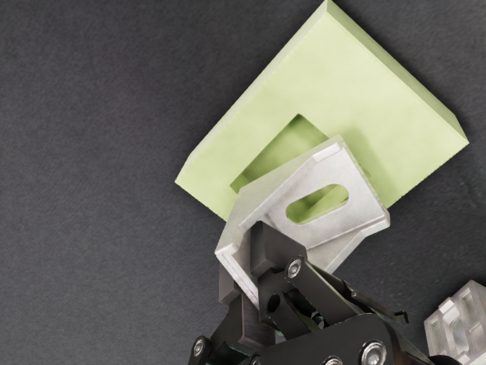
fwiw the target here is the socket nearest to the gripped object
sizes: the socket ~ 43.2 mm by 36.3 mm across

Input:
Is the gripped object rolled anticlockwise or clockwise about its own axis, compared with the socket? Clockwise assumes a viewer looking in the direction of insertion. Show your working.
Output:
Across its leading end, its midline runs from (269, 219) to (359, 175)
Matched to the socket, that would run from (278, 229) to (349, 164)
So it's rolled about 16° clockwise
=> Clockwise
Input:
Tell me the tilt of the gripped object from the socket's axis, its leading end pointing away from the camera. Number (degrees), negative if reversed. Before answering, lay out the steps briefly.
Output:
Leading end at (312, 198)
30 mm back along its center line: (306, 248)
If it were straight, that would be at (308, 250)
The difference has a component of 1.9 px nearer to the camera
At about 2.73 px/mm, that's 1.9 / 2.73 = 0.7 mm
Its tail end leans asin(0.7 / 30) = 1° that way, so its leading end points further from the camera
=> +1
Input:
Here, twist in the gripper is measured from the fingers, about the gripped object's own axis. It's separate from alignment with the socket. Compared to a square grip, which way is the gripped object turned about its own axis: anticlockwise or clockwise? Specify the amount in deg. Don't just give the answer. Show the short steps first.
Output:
Across its leading end, its midline runs from (269, 219) to (359, 175)
Square in the fingers, that would run from (278, 228) to (349, 164)
So it's rolled about 16° clockwise
=> Clockwise, 16°
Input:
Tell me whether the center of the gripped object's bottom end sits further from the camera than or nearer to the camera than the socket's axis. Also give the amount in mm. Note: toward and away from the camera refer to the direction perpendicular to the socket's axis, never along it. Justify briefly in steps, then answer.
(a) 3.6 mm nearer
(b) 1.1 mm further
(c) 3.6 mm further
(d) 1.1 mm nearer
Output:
Leading end at (312, 198), socket at (296, 182)
Gap along the axis ≈ 16.3 mm
Pushed straight in, it lands at (314, 175)
Its miss has a component of 8.3 px nearer to the camera
Scale that way ≈ 2.33 px/mm
Offset = 8.3 / 2.33 = 3.6 mm
=> a
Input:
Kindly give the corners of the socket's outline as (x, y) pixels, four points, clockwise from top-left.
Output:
(298, 112), (372, 175), (293, 242), (224, 188)
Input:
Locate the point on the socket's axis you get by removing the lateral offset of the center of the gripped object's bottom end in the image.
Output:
(292, 205)
